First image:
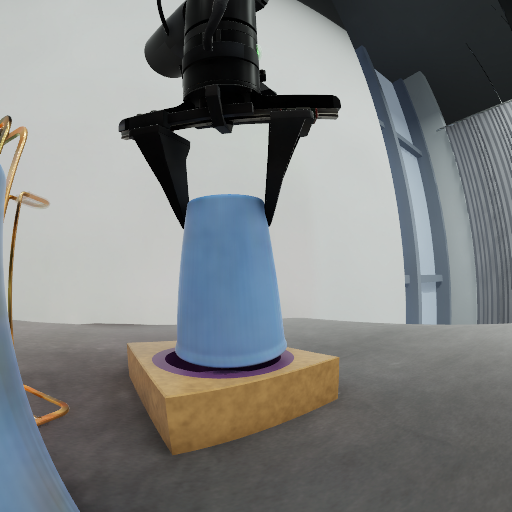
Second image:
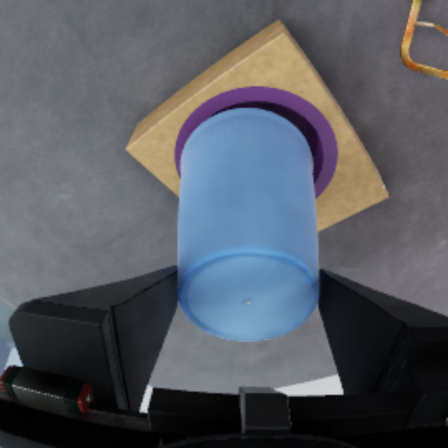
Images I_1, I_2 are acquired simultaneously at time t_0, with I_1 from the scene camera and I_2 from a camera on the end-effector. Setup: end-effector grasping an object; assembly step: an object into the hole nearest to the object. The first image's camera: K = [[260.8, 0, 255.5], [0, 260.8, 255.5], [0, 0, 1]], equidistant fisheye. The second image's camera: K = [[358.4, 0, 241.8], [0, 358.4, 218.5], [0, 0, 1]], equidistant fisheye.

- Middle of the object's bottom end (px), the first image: [230, 346]
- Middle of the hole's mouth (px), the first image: [222, 356]
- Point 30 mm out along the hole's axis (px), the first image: [221, 317]
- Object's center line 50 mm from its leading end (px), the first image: [228, 280]
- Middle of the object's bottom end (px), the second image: [246, 170]
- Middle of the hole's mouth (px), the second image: [256, 162]
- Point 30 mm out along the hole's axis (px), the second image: [257, 192]
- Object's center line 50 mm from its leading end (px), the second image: [247, 217]
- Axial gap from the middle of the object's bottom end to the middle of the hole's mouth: 7.9 mm
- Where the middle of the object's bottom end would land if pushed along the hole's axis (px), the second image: [246, 162]
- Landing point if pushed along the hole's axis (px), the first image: [231, 356]

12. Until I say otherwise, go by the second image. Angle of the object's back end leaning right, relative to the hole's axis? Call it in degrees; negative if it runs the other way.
1

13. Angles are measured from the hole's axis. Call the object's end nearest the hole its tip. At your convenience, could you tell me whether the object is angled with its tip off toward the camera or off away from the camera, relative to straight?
Away

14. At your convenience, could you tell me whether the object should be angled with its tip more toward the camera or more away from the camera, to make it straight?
Toward
